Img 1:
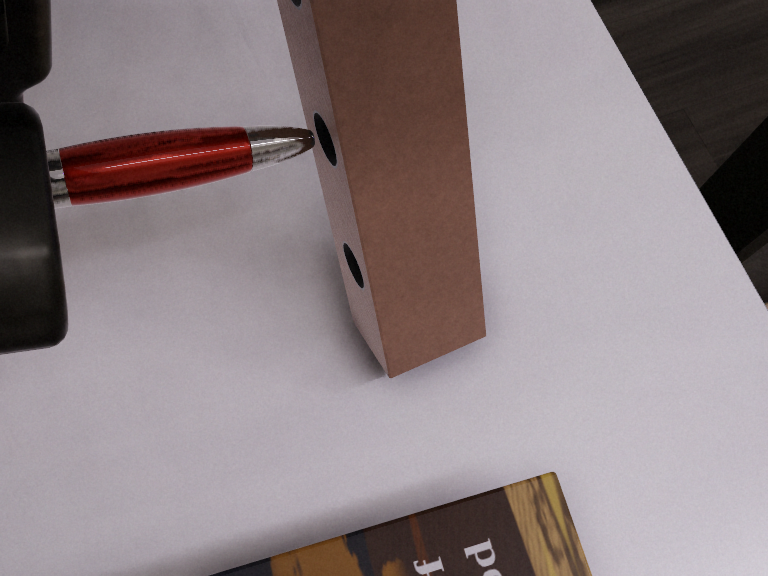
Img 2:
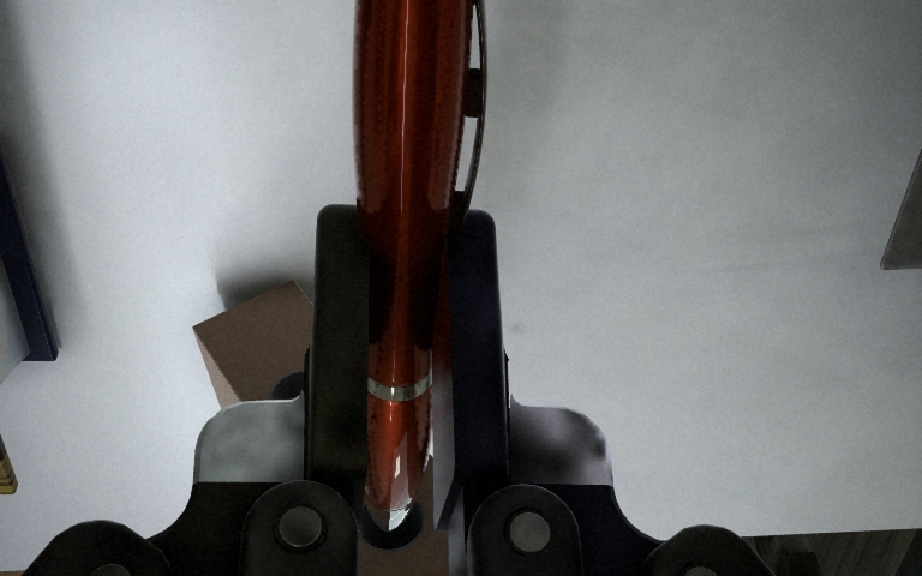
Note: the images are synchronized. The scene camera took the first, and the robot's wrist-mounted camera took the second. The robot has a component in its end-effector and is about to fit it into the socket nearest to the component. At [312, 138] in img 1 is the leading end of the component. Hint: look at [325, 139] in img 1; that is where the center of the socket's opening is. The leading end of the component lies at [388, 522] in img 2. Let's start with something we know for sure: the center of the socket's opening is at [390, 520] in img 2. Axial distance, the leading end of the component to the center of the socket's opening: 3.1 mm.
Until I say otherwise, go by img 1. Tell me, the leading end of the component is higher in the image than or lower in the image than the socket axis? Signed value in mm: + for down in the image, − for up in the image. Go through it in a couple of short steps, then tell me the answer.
Leading end at [312, 138], socket at [325, 139]
Gap along the axis ≈ 3.1 mm
Pushed straight in, it lands at [325, 133]
Its miss has a component of 5.3 px up in the image
Scale that way ≈ 4.49 px/mm
Offset = 5.3 / 4.49 = 1.2 mm
=> -1.2
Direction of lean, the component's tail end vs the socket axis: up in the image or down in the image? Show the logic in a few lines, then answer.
Leading end at [312, 138]
50 mm back along its center line: [81, 176]
If it were straight, that would be at [95, 218]
The difference has a component of 43.7 px up in the image
At about 4.91 px/mm, that's 43.7 / 4.91 = 8.9 mm
Its tail end leans asin(8.9 / 50) = 10° that way, so its leading end points down in the image
=> Up
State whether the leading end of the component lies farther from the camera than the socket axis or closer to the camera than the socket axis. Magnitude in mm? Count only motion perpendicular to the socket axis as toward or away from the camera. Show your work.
Img 1: leading end at [312, 138], socket at [325, 139]
Img 2: leading end at [388, 522], socket at [390, 520]
Let g be the gap along the axis, d the offset away from img 1's camera, and s the offset downward in img 1
s ≈ -1.2 mm
In img 1 it looks 2.5 mm out along the axis: 0.98 g + 0.22 d = 2.5
In img 2 it looks -0.5 mm across the axis (right is positive): 0.61 d - 0.79 s = -0.5
Solving: g = 3.1 mm, d = -2.4 mm
=> Closer, 2.4 mm
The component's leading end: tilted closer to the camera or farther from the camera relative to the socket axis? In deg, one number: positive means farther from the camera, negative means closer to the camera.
4
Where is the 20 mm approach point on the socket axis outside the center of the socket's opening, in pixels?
[243, 169]
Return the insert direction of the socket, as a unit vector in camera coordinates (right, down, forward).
[0.90, -0.38, 0.22]
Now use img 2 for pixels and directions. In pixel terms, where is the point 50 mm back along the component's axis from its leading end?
[393, 379]
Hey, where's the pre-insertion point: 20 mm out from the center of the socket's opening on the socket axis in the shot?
[377, 458]
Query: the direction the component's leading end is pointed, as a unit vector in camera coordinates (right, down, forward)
[-0.07, 0.61, 0.79]
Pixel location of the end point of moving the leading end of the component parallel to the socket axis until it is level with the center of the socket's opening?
[390, 531]
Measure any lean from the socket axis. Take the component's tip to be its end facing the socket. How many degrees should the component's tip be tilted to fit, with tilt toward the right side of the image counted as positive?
6°
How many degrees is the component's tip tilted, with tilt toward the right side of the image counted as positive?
-6°
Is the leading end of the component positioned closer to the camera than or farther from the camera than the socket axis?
Closer
